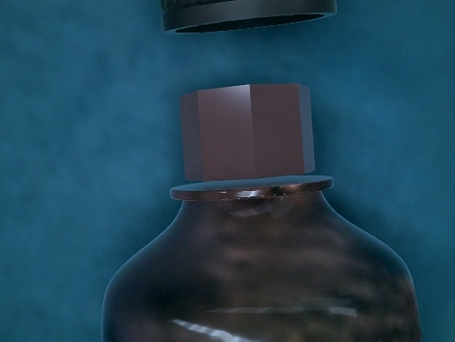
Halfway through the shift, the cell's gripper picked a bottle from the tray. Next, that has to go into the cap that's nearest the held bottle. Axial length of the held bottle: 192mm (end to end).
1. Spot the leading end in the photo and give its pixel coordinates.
[244, 92]
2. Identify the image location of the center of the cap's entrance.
[249, 23]
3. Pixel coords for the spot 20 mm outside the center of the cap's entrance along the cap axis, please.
[259, 135]
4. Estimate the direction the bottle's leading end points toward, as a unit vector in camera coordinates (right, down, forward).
[-0.07, -1.00, -0.04]
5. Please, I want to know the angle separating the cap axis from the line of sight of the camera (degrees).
86.6 deg
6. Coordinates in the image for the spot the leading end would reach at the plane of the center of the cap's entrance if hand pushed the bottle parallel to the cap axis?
[238, 27]
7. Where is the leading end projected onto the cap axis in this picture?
[255, 93]
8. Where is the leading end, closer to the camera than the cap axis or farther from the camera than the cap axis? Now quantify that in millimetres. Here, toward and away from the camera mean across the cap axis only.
Unclear from this view: somewhere between 0.0 mm and 13.0 mm farther. A closer look or another angle would help.
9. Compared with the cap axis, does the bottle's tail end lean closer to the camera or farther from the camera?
Closer
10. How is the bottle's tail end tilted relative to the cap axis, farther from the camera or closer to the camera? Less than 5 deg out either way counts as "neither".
Closer
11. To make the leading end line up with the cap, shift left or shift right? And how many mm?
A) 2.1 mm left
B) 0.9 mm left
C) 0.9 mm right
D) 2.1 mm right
D
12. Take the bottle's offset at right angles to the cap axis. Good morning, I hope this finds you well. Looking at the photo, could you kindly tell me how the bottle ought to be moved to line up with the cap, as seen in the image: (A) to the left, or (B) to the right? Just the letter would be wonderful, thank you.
B
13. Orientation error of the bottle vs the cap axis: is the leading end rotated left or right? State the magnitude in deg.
Right, 1.3 deg
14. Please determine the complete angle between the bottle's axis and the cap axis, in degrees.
9.4 deg
